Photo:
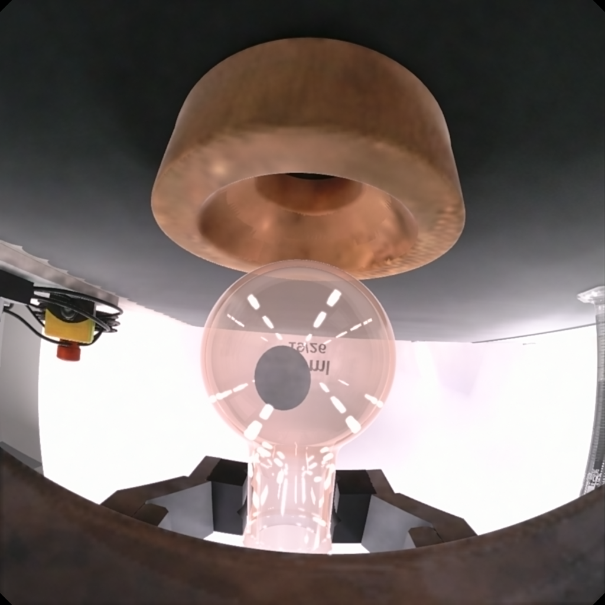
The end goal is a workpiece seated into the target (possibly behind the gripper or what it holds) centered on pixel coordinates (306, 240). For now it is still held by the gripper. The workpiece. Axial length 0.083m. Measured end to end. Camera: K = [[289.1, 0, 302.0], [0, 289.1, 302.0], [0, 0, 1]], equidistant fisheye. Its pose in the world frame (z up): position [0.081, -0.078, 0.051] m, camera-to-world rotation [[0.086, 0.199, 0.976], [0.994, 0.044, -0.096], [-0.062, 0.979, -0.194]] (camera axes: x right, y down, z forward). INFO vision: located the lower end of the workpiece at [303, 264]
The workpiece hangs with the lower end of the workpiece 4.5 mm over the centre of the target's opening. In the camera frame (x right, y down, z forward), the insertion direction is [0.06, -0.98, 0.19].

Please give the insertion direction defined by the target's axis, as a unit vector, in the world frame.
[0.00, 0.00, -1.00]
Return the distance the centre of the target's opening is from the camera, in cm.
7.5 cm
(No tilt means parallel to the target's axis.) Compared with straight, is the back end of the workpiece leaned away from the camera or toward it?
Away from the camera
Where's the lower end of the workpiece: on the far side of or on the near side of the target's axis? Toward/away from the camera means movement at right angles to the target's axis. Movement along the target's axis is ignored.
Far side
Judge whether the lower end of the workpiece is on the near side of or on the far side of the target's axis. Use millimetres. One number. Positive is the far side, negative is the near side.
6
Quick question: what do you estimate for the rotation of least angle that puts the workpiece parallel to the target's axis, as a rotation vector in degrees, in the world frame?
[0, -2, 0]
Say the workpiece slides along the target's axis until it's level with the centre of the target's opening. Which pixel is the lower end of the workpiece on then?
[304, 249]
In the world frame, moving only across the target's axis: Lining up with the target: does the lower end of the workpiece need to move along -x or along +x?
-x
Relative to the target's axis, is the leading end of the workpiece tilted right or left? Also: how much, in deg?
0°
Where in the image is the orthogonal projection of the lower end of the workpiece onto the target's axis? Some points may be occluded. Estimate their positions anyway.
[305, 256]
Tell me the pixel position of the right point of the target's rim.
[410, 249]
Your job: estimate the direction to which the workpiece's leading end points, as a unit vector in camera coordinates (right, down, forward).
[0.05, -0.99, 0.16]
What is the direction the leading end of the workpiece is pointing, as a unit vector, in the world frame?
[-0.03, 0.00, -1.00]
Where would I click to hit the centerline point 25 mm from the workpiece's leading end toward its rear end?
[298, 357]
